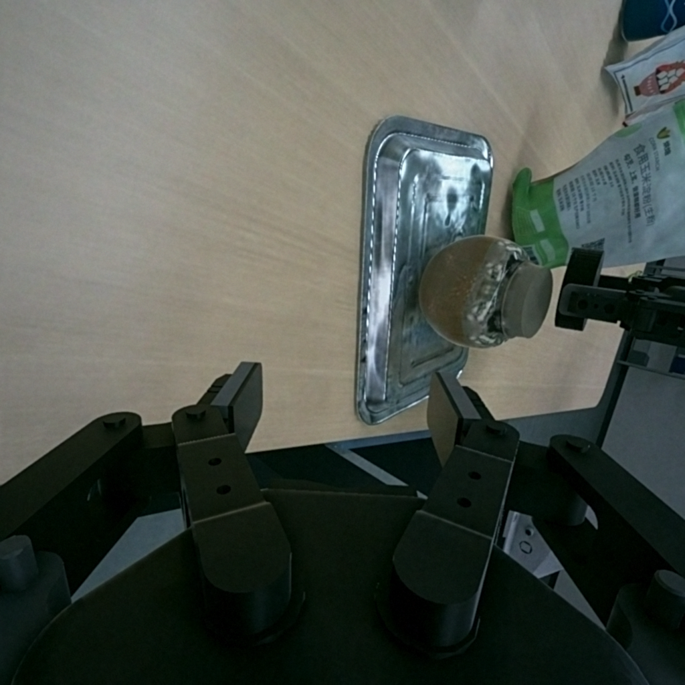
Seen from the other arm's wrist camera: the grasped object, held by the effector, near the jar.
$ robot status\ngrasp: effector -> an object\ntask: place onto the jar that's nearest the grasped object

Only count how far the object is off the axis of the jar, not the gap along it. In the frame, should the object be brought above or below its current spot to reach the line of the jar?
Below

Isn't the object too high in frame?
Yes

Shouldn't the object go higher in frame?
No

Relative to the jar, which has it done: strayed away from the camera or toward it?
away

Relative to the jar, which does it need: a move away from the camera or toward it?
toward

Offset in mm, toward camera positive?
-30.8 mm

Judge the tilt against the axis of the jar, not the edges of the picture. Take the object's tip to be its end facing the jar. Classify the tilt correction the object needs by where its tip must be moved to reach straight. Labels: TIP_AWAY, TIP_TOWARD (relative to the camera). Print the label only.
TIP_AWAY
